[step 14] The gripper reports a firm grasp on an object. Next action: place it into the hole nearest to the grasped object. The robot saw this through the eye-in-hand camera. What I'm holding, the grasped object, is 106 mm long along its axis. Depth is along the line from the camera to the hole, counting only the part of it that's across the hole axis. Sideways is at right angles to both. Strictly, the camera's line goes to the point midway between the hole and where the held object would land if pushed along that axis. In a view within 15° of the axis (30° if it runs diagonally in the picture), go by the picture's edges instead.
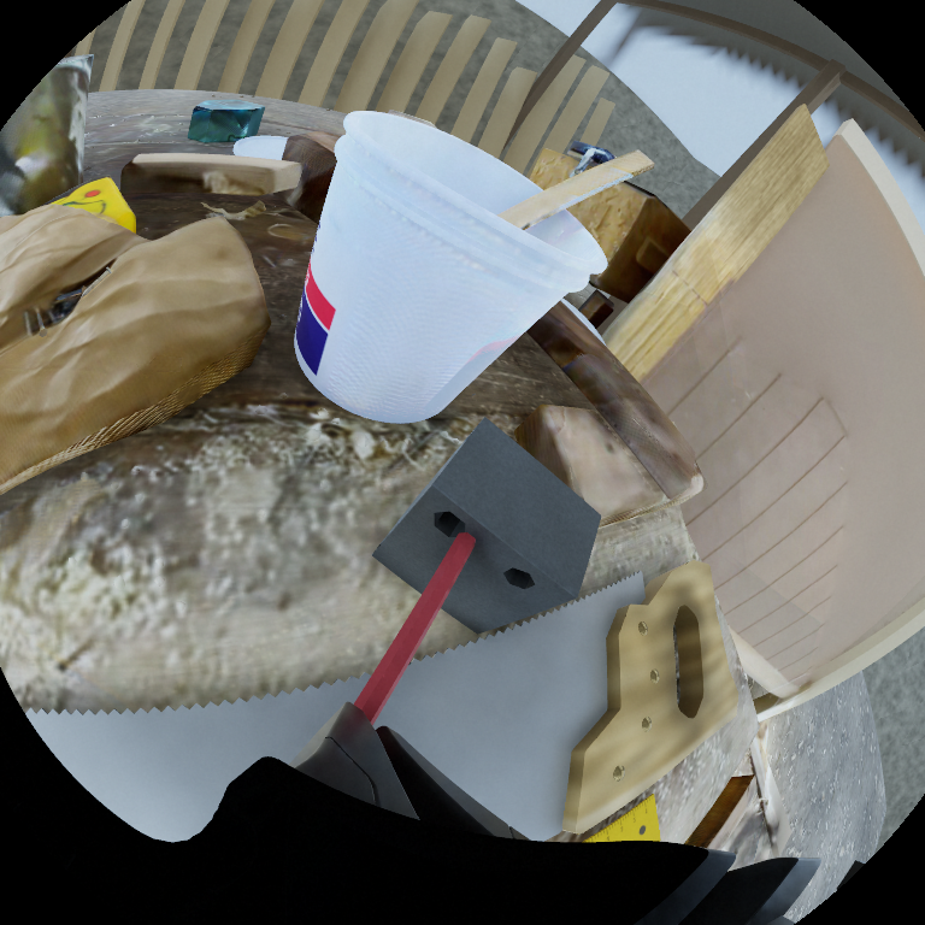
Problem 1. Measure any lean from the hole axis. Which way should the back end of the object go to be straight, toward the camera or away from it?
Away from the camera, by 5°.
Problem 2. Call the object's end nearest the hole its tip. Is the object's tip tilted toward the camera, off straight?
No.
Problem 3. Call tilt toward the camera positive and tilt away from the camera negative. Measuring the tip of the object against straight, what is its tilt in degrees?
-5°
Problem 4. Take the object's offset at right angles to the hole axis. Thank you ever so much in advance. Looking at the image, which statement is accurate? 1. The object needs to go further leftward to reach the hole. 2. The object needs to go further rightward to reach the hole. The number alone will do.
1
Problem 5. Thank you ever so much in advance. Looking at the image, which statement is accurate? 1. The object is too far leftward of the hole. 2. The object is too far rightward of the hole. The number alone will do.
2
